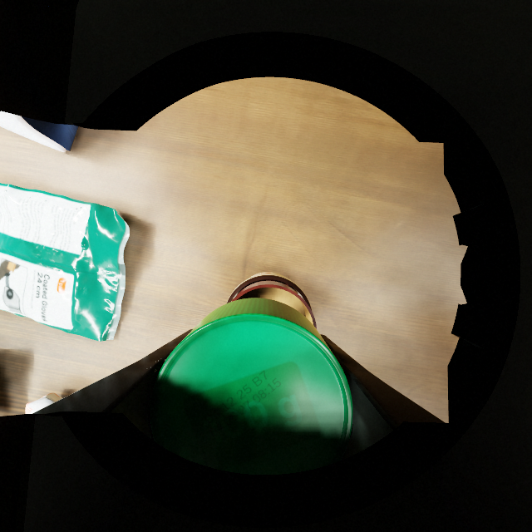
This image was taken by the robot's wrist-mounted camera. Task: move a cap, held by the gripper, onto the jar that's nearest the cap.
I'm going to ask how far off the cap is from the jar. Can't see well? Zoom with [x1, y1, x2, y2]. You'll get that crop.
[120, 240, 360, 480]
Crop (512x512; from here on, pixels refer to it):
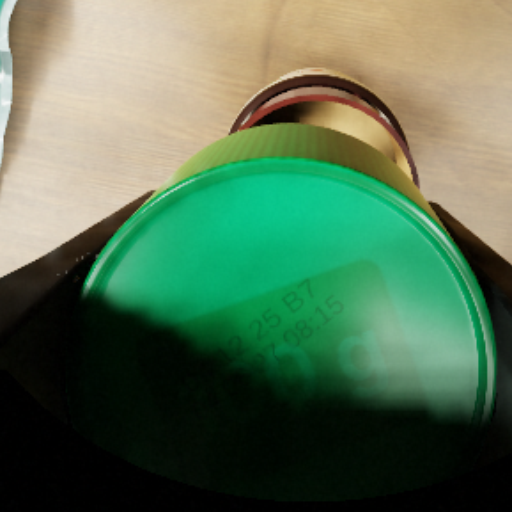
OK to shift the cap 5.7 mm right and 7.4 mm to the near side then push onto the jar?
Yes. It's already straight, so go ahead.
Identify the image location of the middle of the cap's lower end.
(289, 279)
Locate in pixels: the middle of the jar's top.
(316, 198)
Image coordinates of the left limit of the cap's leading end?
(132, 272)
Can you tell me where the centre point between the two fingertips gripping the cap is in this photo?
(293, 219)
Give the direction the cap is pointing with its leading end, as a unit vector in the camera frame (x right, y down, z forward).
[0.00, -0.03, 1.00]
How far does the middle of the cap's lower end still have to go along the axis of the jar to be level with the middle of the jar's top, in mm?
26.5 mm
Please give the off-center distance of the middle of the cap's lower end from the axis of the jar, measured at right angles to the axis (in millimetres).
9.3 mm
